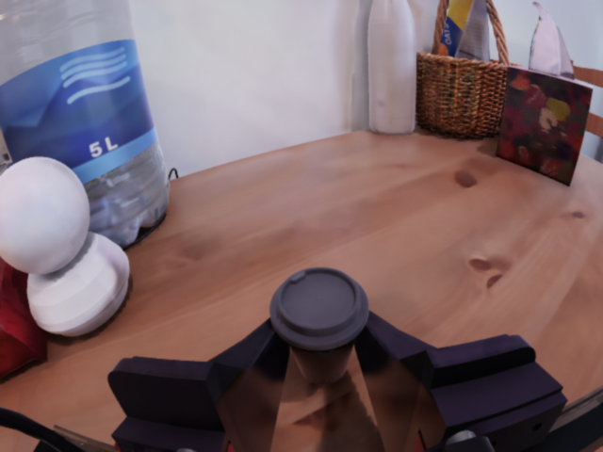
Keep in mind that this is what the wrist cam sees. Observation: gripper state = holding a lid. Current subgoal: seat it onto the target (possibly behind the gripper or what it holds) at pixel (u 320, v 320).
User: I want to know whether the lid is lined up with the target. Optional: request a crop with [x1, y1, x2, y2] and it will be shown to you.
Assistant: [260, 250, 410, 400]
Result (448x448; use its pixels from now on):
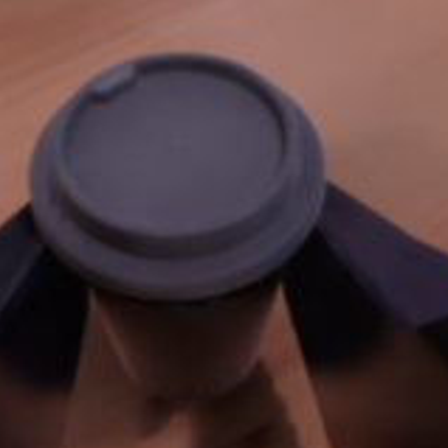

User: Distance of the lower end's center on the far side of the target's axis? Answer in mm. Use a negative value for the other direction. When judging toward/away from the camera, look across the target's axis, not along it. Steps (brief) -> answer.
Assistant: Lower end at (177, 176), target at (181, 212)
Gap along the axis ≈ 11.6 mm
Pushed straight on, it lands at (181, 230)
Its miss has a component of 17.9 px nearer to the camera
Scale that way ≈ 5.86 px/mm
Offset = 17.9 / 5.86 = 3.1 mm
Answer: -3.1
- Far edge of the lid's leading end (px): (169, 74)
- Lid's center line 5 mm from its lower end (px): (175, 151)
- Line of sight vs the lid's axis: 39°
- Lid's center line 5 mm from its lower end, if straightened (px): (175, 150)
